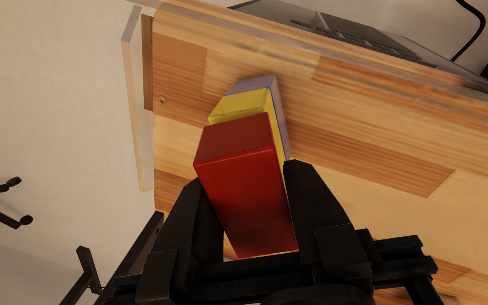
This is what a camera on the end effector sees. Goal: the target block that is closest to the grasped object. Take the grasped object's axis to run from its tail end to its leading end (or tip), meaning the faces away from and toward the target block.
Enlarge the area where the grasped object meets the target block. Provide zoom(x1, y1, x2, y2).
zoom(130, 40, 320, 230)
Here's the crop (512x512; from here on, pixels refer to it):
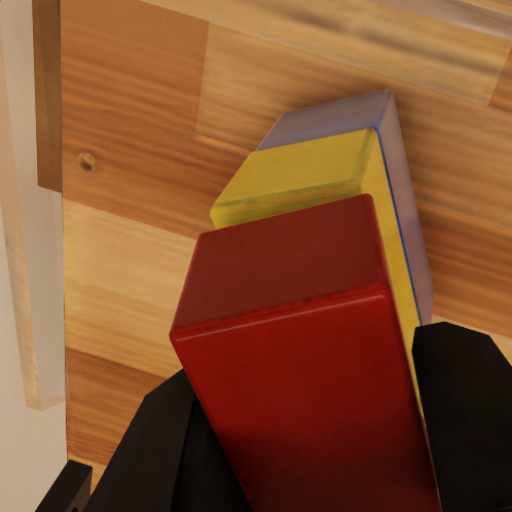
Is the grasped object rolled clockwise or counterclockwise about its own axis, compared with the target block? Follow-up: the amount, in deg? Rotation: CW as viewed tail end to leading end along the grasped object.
1° clockwise
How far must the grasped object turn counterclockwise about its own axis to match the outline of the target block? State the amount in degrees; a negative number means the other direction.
1
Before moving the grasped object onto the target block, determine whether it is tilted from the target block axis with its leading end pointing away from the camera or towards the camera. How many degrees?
3° away
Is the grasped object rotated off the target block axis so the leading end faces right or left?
left
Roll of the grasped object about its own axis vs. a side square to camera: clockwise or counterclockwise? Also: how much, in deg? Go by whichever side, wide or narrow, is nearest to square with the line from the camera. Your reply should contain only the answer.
12° counterclockwise
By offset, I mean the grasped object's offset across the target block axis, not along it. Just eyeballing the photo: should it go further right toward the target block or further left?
It should go further left.
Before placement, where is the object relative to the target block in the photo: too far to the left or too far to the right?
It's too far to the right.
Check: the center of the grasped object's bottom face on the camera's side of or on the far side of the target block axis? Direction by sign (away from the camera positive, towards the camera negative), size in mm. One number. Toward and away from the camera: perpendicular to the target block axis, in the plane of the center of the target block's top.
-0.5
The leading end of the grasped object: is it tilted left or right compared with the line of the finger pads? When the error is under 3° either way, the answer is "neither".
neither
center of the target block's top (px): x=322, y=335
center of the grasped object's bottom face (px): x=326, y=350
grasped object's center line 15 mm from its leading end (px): x=328, y=405
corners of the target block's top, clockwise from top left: x=203, y=210, x=357, y=182, x=422, y=441, x=296, y=447
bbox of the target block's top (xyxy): [203, 182, 422, 447]
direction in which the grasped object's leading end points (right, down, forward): [0.00, -0.56, 0.83]
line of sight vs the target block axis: 39°
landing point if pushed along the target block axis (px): x=330, y=335
